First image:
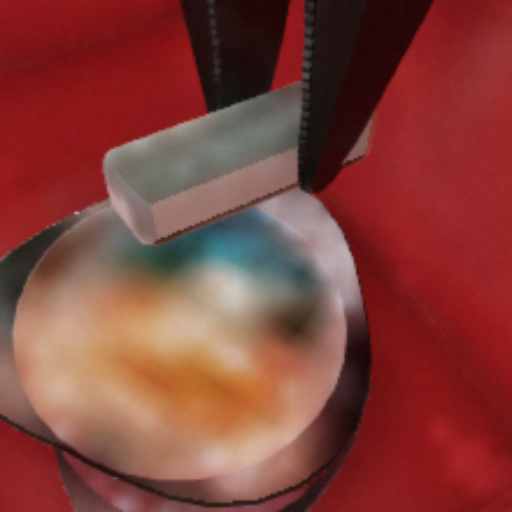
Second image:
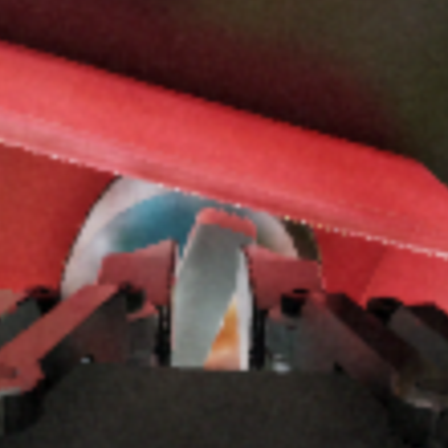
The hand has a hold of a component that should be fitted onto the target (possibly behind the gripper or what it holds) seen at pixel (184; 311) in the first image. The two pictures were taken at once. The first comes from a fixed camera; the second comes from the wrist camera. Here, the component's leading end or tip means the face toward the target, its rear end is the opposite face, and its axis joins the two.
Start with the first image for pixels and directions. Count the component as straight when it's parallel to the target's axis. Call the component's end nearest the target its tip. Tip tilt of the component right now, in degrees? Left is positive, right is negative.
-6°
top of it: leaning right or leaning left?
left
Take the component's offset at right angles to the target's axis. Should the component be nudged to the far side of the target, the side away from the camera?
No
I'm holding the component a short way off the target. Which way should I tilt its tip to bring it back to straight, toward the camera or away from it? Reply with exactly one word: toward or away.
away
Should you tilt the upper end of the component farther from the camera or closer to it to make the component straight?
closer
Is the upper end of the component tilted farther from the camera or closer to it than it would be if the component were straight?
farther
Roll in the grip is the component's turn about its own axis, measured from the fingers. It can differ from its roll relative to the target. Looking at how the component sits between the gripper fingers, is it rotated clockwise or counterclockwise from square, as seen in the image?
Clockwise
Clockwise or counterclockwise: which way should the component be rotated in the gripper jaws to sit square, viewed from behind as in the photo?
Counterclockwise
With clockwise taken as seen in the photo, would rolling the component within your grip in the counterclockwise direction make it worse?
No
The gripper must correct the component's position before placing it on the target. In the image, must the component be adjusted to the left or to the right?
To the left
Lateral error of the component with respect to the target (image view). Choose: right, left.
Right
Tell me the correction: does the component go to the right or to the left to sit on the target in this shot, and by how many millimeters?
To the left, 7.5 millimeters
